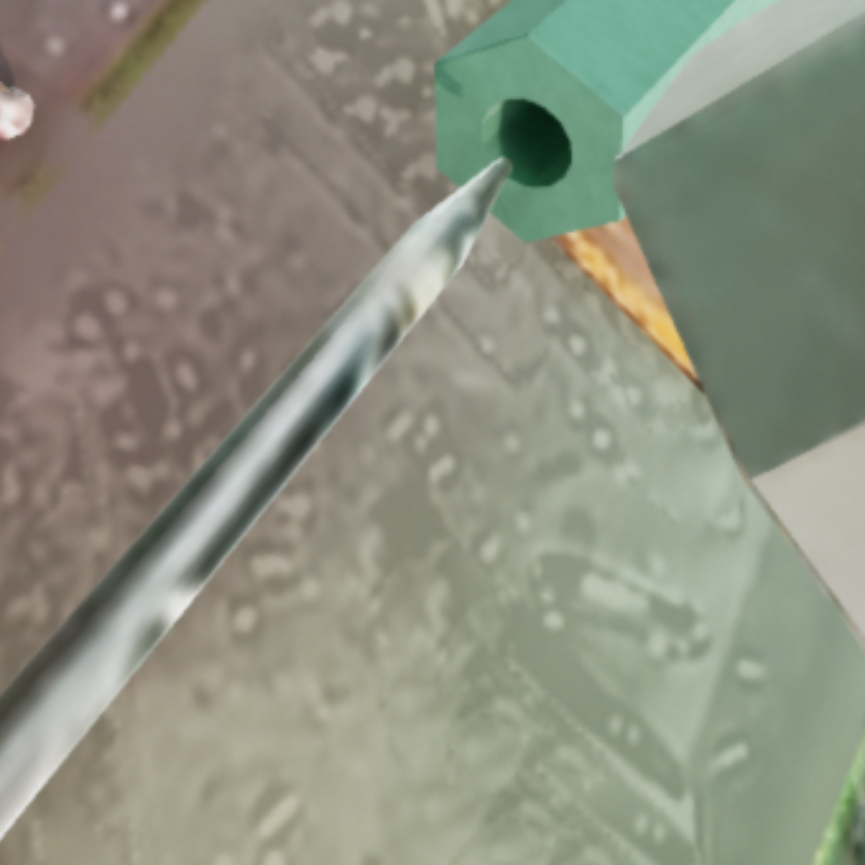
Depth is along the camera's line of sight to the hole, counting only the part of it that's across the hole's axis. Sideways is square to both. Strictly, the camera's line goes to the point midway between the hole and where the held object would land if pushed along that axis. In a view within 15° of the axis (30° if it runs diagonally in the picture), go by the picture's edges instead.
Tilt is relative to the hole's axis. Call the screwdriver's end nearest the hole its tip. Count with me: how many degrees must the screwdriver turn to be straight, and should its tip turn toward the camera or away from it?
3 degrees, toward the camera.
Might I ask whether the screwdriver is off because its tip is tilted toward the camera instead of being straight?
No
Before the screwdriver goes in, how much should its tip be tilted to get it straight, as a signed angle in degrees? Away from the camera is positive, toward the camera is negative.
-3°
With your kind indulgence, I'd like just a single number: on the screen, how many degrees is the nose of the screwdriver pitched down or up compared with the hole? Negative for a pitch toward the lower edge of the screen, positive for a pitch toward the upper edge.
+4°
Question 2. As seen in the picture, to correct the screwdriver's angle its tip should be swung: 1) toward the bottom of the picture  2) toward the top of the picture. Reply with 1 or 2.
1
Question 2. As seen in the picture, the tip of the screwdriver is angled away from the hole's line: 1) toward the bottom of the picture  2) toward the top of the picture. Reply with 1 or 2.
2
